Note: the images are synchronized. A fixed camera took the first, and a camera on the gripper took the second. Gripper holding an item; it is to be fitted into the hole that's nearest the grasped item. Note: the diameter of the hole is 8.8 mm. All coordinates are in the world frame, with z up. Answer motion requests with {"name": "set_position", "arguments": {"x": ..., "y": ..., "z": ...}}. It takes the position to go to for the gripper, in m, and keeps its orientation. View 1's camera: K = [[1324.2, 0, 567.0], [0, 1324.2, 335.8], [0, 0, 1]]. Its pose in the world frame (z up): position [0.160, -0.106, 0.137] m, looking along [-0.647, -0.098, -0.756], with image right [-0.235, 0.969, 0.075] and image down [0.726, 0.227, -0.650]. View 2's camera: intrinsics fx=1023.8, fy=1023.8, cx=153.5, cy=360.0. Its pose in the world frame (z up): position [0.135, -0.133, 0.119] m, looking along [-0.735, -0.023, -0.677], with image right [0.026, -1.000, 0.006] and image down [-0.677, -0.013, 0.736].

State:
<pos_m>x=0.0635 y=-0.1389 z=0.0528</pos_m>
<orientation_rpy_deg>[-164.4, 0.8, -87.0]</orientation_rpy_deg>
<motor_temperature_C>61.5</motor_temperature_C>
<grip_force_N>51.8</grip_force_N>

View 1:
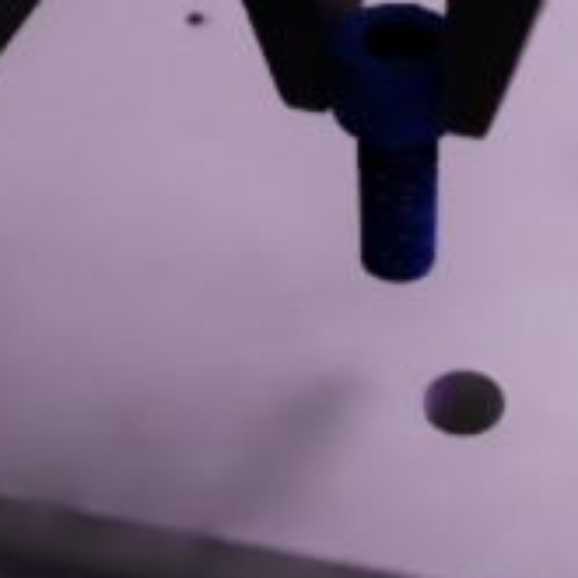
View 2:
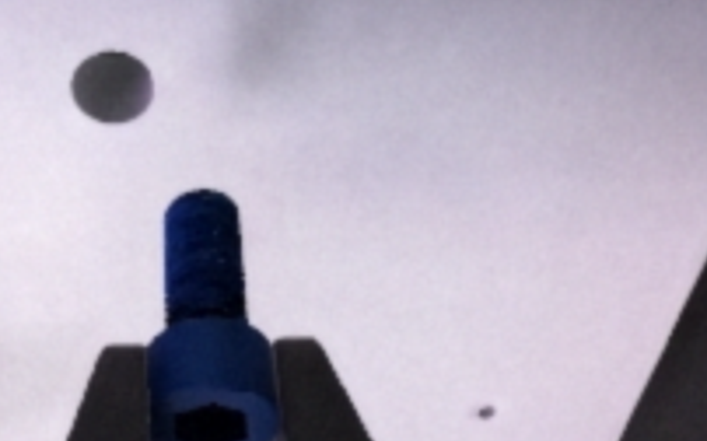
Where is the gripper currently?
x=0.0635 y=-0.1389 z=0.0528

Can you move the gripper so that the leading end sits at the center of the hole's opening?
{"name": "set_position", "arguments": {"x": 0.0709, "y": -0.1292, "z": 0.0405}}
